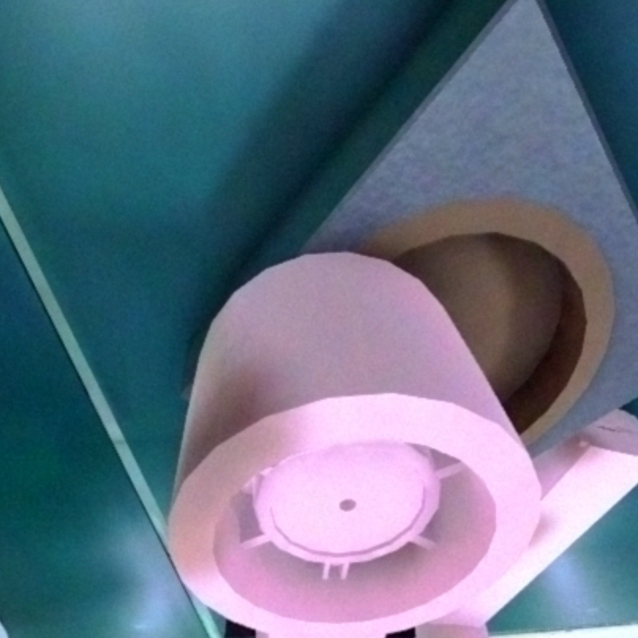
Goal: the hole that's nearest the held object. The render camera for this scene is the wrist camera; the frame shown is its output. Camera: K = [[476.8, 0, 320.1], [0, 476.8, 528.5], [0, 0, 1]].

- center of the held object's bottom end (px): [329, 392]
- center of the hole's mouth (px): [442, 379]
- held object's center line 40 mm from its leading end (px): [349, 516]
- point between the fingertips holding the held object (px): [317, 599]
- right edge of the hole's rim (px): [586, 335]
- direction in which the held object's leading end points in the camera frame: [-0.08, -0.75, 0.66]
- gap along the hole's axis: 3.4 mm
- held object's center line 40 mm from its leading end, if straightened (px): [349, 529]
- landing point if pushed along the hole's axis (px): [328, 383]
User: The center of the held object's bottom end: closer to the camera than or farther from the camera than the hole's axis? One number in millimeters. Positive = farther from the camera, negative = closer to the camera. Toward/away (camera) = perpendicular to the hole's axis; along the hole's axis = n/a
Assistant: -9.2
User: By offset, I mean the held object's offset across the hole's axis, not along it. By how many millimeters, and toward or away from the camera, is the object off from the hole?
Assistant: 9.2 mm toward the camera.
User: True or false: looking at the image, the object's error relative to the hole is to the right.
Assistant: False
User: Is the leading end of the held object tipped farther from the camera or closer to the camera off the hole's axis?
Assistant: farther
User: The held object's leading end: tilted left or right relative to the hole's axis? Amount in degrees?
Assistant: left, 1°
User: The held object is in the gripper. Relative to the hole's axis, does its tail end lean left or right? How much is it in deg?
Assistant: right, 1°
